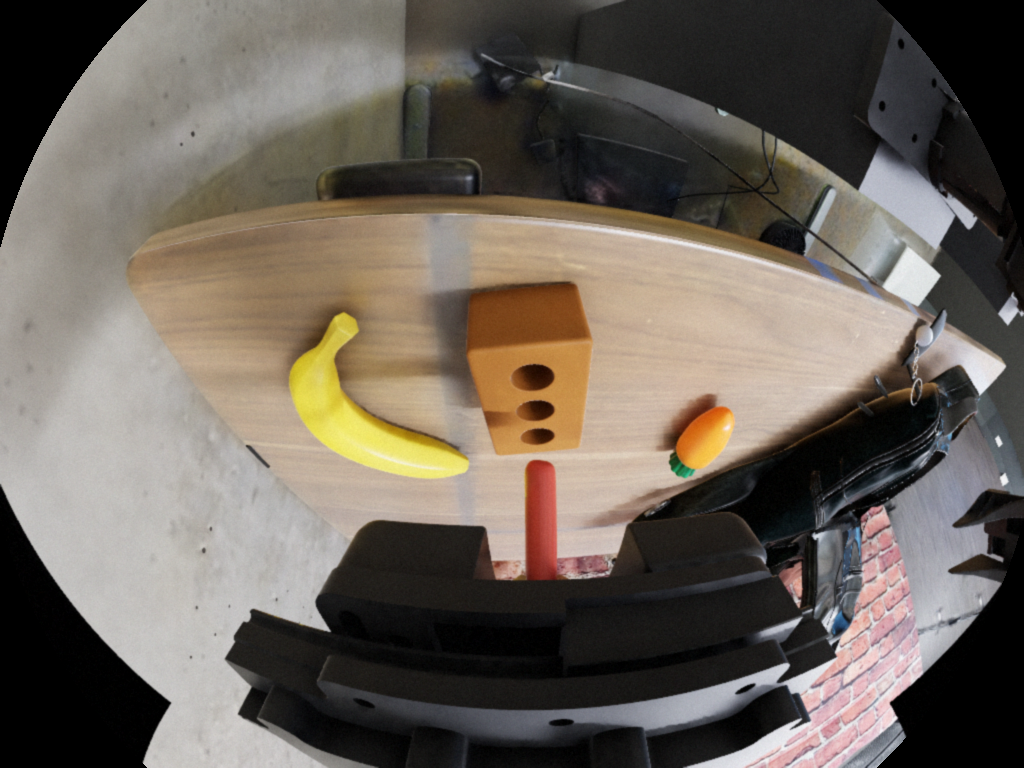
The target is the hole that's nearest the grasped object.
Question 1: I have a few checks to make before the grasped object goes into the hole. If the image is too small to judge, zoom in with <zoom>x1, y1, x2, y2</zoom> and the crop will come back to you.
<zoom>430, 330, 710, 610</zoom>
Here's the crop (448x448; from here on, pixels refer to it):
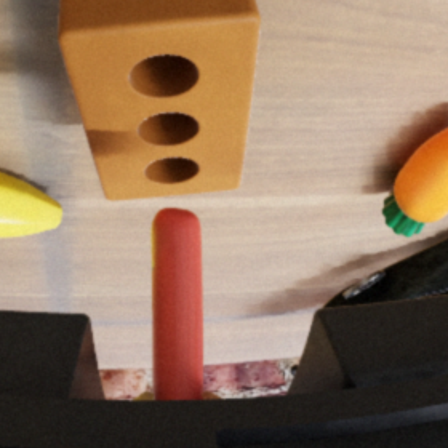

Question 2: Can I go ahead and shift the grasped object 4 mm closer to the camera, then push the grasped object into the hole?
No. Tilt the grasped object's tail end 8 degrees right, pivoting on its leading end. Then make that move, and guide it straight in.

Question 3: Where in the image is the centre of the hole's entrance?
(168, 130)

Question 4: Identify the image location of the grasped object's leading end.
(175, 211)

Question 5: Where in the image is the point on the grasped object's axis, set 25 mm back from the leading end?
(170, 288)

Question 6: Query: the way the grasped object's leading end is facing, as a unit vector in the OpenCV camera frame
[0.09, -0.78, 0.62]

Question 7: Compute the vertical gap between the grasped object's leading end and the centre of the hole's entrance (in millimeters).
27

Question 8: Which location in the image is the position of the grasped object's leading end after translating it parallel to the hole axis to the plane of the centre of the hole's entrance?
(168, 137)

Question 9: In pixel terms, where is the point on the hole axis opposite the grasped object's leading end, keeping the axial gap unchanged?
(175, 205)
